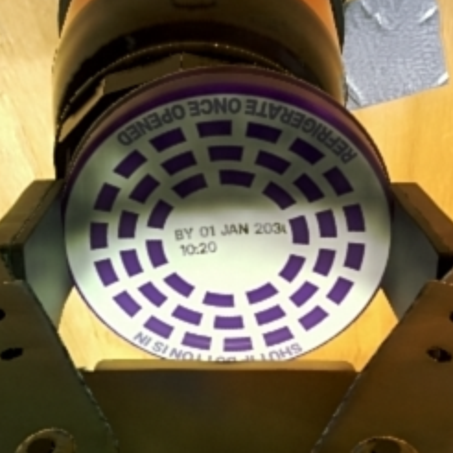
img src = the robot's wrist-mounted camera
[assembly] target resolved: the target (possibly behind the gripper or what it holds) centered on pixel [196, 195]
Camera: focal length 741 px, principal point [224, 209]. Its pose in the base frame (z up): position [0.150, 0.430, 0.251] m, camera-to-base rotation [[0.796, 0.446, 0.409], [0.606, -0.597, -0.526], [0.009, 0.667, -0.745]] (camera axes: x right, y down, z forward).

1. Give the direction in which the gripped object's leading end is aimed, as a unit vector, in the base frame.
[0.13, -0.14, -0.98]
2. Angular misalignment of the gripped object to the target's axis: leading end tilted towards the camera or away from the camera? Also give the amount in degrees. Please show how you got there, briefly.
If it were straight, the gripped object would be seen about 43° from end-on
It's seen about 32° from end-on
Its back end leans 43 - 32 = 11° towards the camera, so its leading end points away from the camera
Answer: 11 deg away
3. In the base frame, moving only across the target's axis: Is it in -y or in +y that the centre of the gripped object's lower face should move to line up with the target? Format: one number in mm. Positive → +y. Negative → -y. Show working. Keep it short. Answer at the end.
Move right ≈ -6.5 mm, along [0.81, 0.59, 0.00]
Move away from the camera ≈ -0.6 mm, along [0.59, -0.81, 0.00]
y: -6.5 × 0.59 + -0.6 × -0.81 = -3.3 mm
Answer: -3.3
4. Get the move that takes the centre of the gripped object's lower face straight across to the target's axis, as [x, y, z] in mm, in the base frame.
[-5.6, -3.4, 0.0]
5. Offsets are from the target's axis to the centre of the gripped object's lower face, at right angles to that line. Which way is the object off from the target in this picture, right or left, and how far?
Right, 6.5 mm
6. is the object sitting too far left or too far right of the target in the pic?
too far right
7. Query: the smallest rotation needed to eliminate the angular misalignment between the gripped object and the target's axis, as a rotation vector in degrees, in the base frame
[8, 7, 0]
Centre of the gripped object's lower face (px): [227, 221]
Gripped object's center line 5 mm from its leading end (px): [227, 234]
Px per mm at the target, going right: 4.8
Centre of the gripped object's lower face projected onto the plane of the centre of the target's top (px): [227, 198]
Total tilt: 11 deg
